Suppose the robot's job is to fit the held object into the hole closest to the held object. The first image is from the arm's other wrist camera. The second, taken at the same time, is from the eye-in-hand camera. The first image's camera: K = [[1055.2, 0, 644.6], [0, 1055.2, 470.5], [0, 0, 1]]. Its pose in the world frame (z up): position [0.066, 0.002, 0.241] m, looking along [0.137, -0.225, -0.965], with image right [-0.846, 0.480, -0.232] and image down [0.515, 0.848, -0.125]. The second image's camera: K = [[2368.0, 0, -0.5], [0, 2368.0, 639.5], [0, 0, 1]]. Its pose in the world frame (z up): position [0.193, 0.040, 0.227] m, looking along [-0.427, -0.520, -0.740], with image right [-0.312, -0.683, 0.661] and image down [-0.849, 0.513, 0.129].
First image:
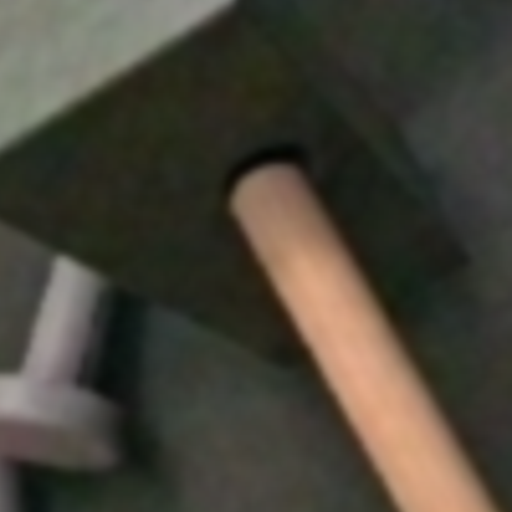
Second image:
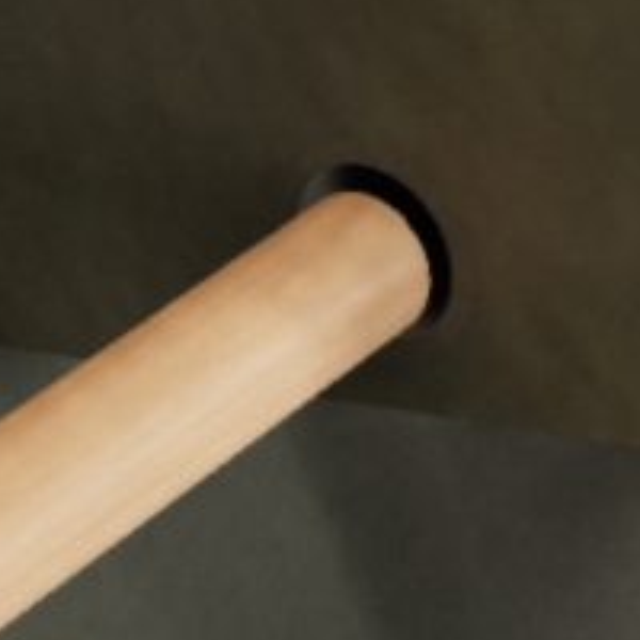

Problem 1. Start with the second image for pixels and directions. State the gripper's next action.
Tilt the held object's back end 3 degrees towards the camera, pivoting on its leading end. Shift the held object 2.6 mm away from the camera. Then slide it straight in.
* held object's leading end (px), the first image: (265, 185)
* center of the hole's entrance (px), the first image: (273, 179)
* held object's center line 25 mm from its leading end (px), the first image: (333, 303)
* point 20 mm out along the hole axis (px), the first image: (320, 271)
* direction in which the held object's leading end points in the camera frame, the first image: [-0.51, -0.84, 0.18]
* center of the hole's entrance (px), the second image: (372, 253)
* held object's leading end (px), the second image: (377, 254)
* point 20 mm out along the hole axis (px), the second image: (234, 351)
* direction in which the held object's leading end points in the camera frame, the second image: [0.71, -0.53, 0.47]
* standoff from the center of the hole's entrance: 2.0 mm
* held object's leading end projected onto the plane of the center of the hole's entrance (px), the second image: (391, 244)
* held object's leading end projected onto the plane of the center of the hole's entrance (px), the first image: (261, 176)
